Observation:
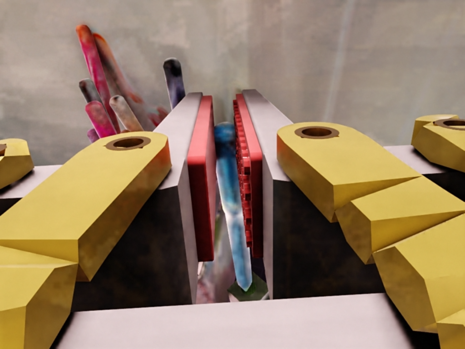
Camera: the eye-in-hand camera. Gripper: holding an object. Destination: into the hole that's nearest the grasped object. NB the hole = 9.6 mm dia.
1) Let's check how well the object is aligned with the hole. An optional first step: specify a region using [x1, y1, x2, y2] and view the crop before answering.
[190, 220, 290, 320]
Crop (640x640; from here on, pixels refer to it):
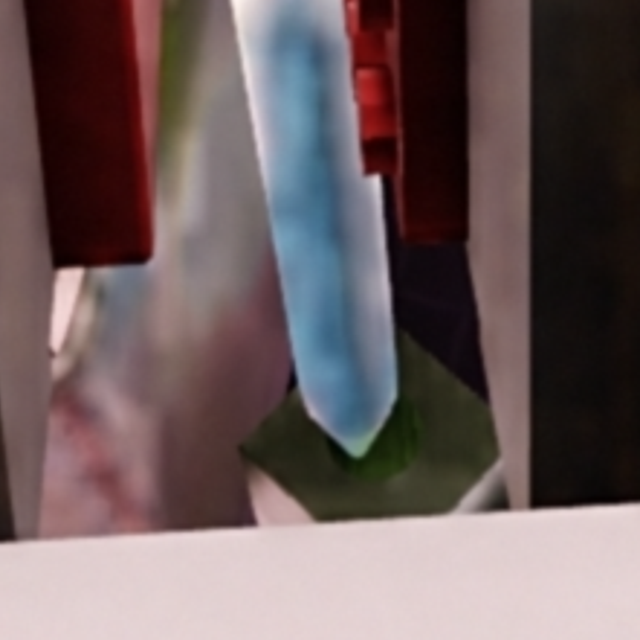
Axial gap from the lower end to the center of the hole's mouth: 7.1 mm

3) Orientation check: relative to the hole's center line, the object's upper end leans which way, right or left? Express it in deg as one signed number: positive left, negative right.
-1

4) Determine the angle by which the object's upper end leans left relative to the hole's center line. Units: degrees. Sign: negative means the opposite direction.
-1
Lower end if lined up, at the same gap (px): (369, 403)
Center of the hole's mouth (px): (373, 431)

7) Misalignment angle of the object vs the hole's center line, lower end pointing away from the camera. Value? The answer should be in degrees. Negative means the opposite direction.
-1
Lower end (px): (357, 448)

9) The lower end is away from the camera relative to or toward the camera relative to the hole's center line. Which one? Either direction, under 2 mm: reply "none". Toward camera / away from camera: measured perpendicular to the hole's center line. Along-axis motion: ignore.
Toward

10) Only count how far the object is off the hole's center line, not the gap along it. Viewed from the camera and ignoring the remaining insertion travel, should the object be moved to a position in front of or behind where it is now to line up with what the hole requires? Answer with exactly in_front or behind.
behind
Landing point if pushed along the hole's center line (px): (361, 475)
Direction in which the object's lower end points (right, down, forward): [0.08, 0.65, 0.76]
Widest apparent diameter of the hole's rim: 99 px
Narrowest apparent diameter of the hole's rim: 96 px
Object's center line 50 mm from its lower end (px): (324, 196)

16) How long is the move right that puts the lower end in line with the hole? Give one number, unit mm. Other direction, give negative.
1.8
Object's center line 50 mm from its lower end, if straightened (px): (319, 209)
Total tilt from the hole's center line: 1°
